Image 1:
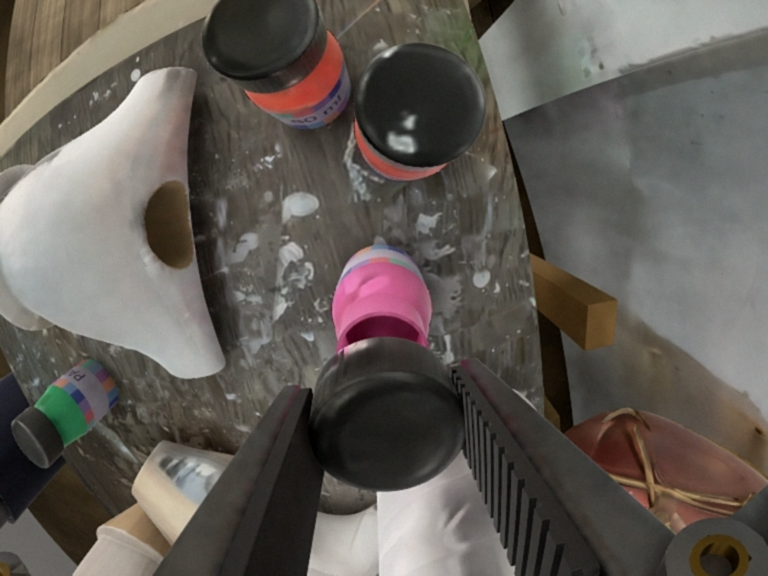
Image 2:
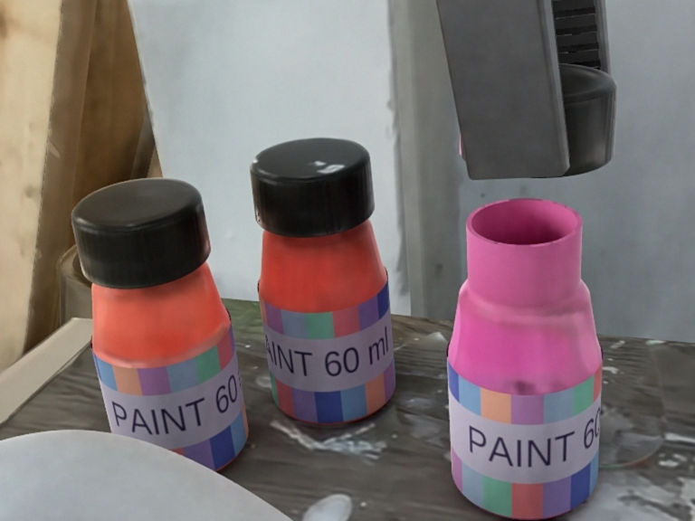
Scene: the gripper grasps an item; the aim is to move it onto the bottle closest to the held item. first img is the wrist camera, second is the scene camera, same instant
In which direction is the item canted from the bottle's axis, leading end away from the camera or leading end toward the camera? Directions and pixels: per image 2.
Toward
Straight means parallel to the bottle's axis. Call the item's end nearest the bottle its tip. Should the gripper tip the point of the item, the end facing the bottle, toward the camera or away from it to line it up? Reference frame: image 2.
Away from it
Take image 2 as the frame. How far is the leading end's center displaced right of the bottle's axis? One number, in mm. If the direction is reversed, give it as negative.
+3
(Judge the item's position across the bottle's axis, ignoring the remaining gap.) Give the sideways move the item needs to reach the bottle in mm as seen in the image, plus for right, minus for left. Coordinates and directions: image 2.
-3 mm
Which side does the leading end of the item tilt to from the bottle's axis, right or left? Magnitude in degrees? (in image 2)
1 degree left
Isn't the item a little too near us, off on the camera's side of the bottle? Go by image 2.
Yes
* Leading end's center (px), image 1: (383, 398)
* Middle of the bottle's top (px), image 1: (382, 355)
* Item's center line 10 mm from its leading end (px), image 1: (386, 422)
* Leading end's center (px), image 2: (535, 152)
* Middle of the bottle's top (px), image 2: (523, 221)
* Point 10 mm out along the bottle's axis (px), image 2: (523, 183)
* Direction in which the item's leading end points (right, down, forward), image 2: [0.05, 0.91, 0.42]
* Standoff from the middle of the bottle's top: 19 mm
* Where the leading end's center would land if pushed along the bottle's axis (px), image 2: (535, 223)
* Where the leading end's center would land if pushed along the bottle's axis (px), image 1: (382, 364)
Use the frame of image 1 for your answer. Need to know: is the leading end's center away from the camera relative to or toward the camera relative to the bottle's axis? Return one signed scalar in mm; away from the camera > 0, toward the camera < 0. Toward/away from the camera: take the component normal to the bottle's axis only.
+3
